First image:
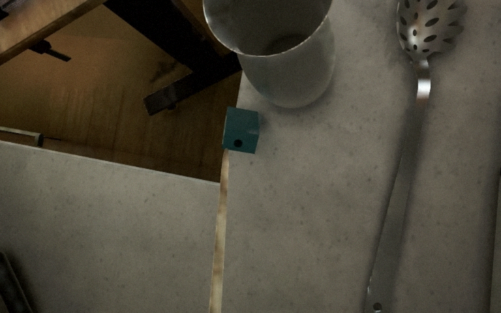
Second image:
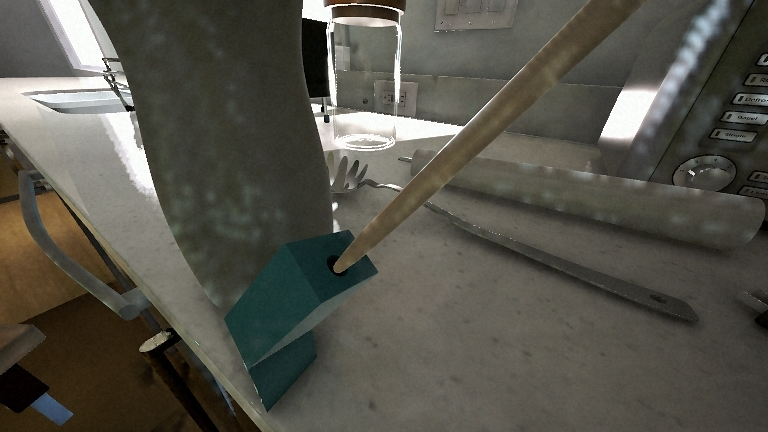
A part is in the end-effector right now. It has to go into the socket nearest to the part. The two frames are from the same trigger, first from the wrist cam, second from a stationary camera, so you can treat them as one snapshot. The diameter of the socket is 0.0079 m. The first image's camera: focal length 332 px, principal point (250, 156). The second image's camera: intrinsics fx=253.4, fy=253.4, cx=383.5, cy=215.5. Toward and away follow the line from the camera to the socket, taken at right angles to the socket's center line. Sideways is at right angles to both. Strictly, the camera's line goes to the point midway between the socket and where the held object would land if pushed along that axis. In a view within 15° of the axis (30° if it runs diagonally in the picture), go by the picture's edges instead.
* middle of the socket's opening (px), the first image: (238, 143)
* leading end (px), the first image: (226, 149)
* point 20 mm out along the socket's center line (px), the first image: (237, 155)
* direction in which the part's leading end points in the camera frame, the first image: [-0.02, -0.54, 0.84]
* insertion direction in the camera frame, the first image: [-0.01, -0.54, 0.84]
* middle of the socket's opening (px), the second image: (337, 265)
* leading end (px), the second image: (336, 270)
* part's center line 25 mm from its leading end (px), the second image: (398, 210)
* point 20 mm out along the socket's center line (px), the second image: (377, 226)
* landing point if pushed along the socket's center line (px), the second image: (321, 284)
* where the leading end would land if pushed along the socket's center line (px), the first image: (226, 144)
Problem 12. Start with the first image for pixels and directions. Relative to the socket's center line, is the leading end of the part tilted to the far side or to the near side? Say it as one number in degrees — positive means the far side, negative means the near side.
0
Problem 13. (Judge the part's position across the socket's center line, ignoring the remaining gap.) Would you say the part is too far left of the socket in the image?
Yes
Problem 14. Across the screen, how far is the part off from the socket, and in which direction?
9.8 mm to the left
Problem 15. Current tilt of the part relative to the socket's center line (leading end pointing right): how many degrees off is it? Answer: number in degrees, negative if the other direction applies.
-1
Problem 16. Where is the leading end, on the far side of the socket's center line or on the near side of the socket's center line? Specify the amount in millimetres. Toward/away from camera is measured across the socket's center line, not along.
2.2 mm to the far side
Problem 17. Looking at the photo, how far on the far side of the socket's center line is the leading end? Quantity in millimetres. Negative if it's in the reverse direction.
2.2
